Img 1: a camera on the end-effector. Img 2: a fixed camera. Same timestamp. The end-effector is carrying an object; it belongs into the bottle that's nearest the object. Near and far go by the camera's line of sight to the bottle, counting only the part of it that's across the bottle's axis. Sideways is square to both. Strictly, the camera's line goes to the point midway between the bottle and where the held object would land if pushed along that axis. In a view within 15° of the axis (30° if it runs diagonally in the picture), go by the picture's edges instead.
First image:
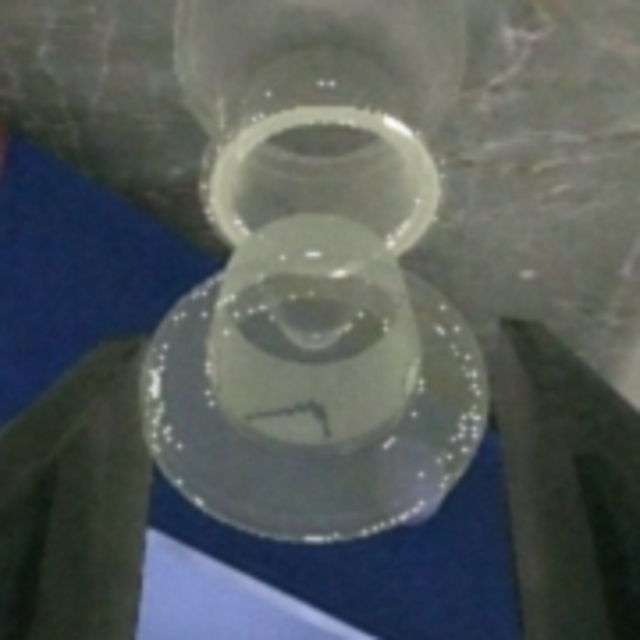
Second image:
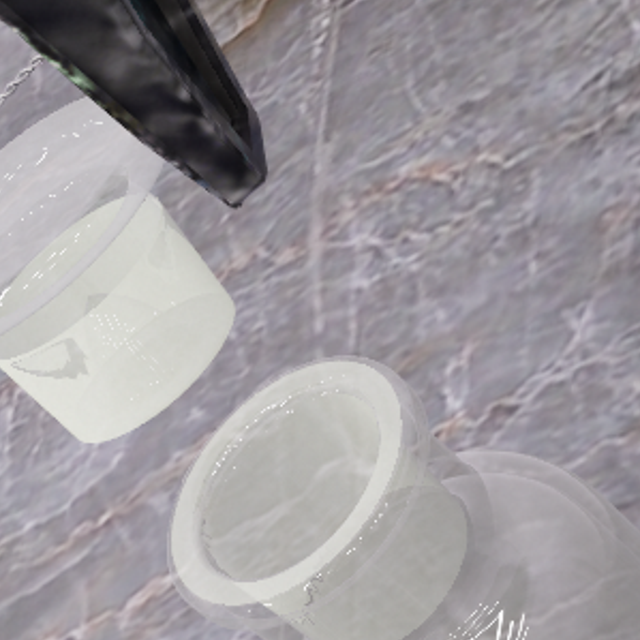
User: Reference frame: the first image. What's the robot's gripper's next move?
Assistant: Tilt the object's rear end 14° farther from the camera, pivoting on its leading end. Move the object 1.7 mm right and 3.0 mm farther from the camera. Then slide it straight in.
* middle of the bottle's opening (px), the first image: (324, 194)
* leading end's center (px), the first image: (313, 291)
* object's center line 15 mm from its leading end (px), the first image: (313, 364)
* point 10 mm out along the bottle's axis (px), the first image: (325, 246)
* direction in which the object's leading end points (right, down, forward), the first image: [-0.01, -0.45, 0.89]
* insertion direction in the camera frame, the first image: [-0.02, -0.65, 0.76]
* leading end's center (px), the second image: (152, 367)
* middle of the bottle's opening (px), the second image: (284, 481)
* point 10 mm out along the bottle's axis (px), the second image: (229, 432)
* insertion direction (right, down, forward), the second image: [0.65, 0.51, 0.57]
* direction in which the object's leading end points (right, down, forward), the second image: [0.64, 0.66, 0.39]
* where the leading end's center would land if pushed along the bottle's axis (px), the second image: (270, 469)
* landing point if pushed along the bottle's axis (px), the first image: (311, 178)

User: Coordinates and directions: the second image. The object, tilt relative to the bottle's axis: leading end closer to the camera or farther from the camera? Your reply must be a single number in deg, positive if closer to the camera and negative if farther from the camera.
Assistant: 12

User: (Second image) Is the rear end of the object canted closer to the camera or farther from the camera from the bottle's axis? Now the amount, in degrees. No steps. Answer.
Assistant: 12° farther
